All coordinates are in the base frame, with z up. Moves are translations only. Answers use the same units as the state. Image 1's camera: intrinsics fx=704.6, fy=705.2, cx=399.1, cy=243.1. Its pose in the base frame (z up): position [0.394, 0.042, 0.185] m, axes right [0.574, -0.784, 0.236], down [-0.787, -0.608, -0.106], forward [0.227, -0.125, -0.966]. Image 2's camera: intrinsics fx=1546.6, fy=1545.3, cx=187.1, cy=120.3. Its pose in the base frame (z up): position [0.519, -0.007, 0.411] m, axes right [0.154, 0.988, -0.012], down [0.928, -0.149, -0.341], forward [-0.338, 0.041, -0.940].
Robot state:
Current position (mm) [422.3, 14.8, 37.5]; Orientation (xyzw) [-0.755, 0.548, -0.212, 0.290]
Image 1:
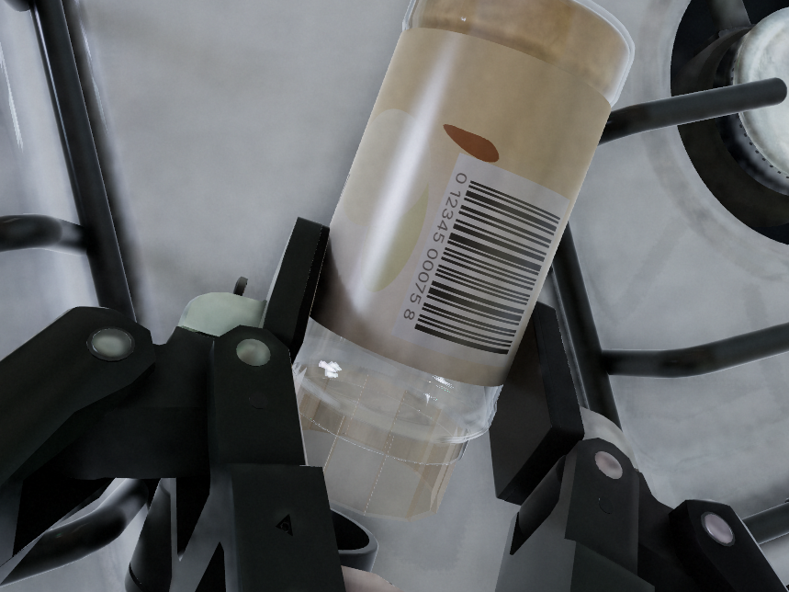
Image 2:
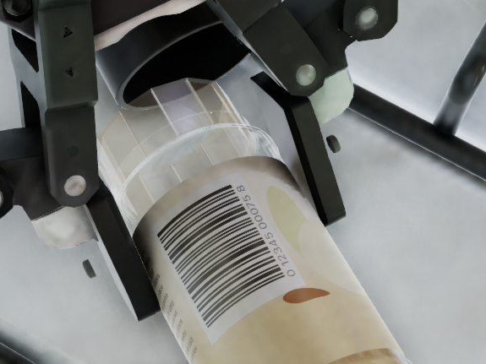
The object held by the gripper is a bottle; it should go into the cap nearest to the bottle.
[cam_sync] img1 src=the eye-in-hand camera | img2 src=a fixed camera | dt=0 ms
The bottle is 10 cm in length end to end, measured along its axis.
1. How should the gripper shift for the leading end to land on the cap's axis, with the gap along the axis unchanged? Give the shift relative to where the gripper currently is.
[-4.4, 13.5, 4.6]
